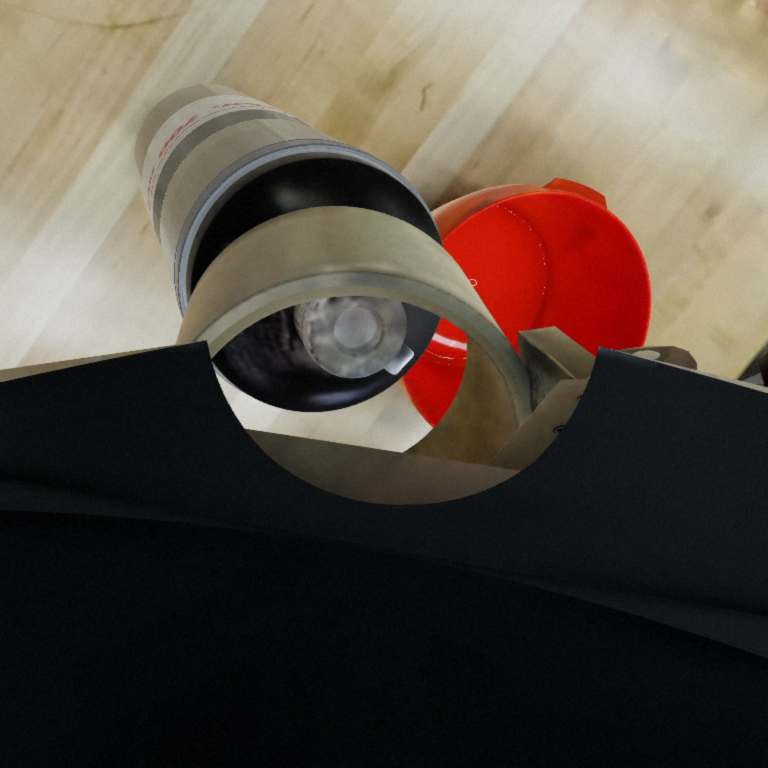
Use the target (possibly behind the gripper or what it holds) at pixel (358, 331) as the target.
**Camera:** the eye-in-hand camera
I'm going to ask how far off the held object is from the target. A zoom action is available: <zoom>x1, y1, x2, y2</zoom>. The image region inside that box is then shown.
<zoom>120, 70, 590, 540</zoom>
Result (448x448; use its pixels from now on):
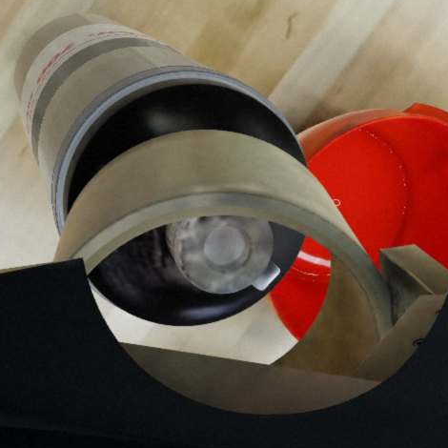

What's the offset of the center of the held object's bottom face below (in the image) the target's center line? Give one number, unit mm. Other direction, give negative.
+0.8

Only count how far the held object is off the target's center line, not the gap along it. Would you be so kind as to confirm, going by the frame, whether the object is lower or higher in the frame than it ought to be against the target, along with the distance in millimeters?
Lower, 0.8 mm

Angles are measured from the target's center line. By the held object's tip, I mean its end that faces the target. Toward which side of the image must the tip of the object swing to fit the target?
Left

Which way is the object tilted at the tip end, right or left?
Right

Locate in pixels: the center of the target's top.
(227, 249)

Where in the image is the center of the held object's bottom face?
(205, 272)

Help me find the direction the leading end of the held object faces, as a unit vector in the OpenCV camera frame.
[-0.11, -0.40, 0.91]

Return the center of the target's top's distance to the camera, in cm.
19.6 cm

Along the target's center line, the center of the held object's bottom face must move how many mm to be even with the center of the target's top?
10.9 mm

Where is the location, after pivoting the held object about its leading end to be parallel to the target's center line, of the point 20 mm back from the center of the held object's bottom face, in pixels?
(229, 306)

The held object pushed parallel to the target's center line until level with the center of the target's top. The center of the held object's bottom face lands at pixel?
(193, 256)
